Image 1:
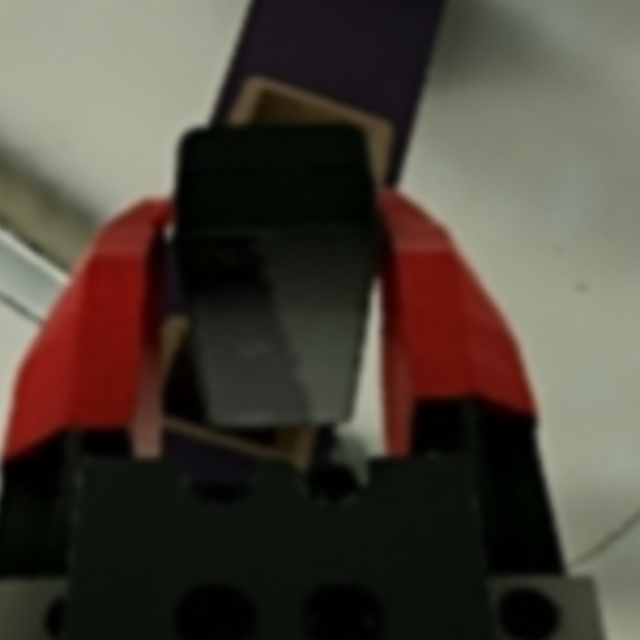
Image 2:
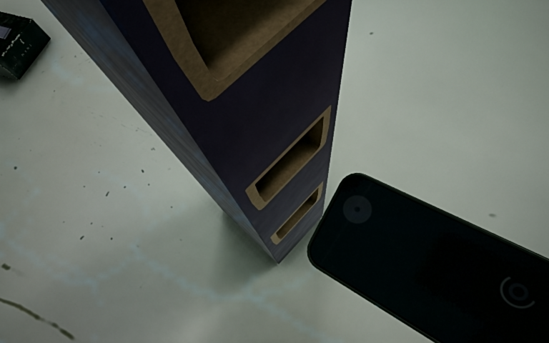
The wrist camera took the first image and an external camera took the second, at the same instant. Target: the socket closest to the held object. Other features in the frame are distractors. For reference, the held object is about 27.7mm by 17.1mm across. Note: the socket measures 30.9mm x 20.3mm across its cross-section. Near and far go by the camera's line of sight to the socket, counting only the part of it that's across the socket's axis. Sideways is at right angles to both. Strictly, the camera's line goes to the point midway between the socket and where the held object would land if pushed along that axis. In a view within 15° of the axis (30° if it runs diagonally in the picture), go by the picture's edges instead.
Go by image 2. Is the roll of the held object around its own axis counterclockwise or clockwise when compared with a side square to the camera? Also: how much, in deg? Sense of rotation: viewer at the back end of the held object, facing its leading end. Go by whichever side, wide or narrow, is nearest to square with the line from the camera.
1 deg counterclockwise
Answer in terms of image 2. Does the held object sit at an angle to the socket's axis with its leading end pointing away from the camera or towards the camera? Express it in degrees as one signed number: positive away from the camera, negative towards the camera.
4
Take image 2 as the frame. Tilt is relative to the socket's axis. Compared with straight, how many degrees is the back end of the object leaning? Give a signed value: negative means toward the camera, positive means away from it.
-4°
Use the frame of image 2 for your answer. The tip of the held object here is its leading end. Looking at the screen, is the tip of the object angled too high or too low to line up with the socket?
Too low
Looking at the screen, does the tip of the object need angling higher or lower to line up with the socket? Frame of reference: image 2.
Higher
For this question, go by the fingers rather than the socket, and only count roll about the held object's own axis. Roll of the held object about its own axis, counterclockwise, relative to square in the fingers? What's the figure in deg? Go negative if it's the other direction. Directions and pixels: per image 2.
1
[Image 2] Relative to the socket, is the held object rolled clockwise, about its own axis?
No
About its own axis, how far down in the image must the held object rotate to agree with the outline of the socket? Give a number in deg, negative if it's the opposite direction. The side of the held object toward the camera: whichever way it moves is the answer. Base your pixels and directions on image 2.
-17
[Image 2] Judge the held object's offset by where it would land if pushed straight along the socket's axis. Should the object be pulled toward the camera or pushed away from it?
pushed
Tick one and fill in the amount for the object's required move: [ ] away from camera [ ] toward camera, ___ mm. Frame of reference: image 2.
Away from camera, 8 mm
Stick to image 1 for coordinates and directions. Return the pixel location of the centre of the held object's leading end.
[278, 386]
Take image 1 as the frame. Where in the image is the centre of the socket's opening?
[234, 390]
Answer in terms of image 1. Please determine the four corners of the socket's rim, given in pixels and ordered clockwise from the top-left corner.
[177, 325], [316, 370], [292, 456], [148, 410]
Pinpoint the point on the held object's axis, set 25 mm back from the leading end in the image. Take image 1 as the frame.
[277, 342]
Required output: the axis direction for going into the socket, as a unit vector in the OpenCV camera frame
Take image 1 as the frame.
[-0.21, 0.40, 0.89]
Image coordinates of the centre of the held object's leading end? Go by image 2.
[330, 214]
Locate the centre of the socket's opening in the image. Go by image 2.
[292, 162]
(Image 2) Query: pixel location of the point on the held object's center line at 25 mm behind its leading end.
[415, 261]
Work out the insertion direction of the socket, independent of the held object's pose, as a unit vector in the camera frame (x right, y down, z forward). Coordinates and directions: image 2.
[-0.72, -0.61, 0.34]
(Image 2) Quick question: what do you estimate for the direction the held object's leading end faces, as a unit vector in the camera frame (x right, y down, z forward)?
[-0.81, -0.42, 0.40]
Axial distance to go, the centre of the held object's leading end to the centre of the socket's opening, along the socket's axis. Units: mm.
21 mm
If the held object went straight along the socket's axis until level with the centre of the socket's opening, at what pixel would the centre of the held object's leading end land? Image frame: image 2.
[276, 169]
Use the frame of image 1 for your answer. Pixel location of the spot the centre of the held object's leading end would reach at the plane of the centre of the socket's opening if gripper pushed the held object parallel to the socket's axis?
[257, 425]
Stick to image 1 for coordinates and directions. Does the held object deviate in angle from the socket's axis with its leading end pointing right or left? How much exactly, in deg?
9 deg right
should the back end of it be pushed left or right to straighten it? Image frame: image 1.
right
